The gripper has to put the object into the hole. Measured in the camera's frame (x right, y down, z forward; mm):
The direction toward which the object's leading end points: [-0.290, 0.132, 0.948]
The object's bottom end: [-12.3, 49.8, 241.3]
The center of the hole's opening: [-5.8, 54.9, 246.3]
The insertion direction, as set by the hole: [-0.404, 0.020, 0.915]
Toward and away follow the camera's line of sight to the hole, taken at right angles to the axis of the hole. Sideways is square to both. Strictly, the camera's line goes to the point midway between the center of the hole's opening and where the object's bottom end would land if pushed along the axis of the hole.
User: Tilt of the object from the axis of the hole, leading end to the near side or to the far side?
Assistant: Far side
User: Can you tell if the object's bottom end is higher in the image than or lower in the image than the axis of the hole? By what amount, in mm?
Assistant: Higher, 0.7 mm
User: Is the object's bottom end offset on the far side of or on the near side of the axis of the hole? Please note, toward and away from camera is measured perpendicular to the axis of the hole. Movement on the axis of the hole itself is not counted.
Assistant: Near side
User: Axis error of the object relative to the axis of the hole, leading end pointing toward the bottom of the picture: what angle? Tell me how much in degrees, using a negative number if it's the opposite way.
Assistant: 3
